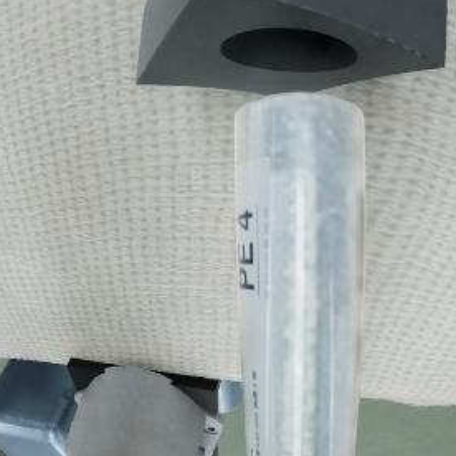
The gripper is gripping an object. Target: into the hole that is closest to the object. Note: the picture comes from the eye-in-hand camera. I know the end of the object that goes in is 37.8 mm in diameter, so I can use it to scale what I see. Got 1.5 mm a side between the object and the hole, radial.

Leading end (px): [299, 113]
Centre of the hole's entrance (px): [288, 53]
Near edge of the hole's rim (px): [289, 27]
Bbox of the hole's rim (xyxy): [220, 27, 358, 72]
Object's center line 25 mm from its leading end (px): [300, 190]
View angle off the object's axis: 69°
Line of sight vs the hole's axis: 69°
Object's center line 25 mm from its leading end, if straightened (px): [293, 191]
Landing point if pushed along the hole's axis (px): [304, 53]
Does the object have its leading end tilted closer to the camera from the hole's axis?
No
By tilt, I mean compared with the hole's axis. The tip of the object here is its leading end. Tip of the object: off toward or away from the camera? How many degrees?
Away, 10°
